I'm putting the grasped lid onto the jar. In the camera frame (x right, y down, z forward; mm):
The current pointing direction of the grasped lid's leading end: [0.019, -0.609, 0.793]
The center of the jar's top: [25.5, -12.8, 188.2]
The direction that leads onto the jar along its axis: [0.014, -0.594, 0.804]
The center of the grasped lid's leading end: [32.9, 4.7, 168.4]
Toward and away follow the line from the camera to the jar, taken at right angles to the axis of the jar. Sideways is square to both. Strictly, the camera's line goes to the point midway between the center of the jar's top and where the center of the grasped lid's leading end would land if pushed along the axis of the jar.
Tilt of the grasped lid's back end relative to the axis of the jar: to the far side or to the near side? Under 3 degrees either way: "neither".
neither
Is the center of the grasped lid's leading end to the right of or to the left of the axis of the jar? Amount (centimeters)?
0.70 cm right
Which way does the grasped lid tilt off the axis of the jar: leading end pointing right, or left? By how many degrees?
1 degree right
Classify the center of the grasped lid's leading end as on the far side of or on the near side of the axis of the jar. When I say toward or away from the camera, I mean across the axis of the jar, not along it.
Far side
